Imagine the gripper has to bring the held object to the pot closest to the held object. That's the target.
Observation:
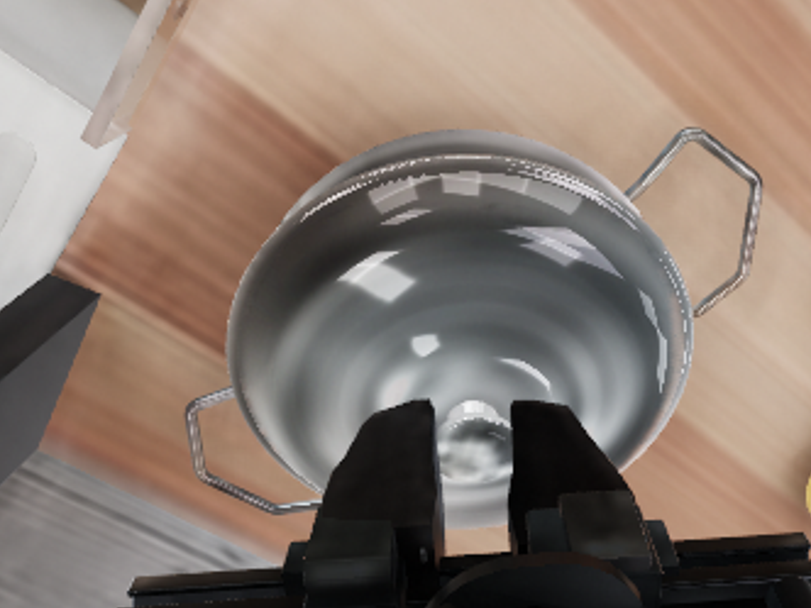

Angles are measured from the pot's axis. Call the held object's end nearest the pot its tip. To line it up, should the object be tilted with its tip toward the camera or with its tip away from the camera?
Tilt it 13° with its tip away from the camera.
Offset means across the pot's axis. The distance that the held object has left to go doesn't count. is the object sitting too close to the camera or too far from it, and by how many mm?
too close to the camera, 4 mm
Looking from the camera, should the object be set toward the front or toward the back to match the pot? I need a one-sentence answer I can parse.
It should be set toward the back.
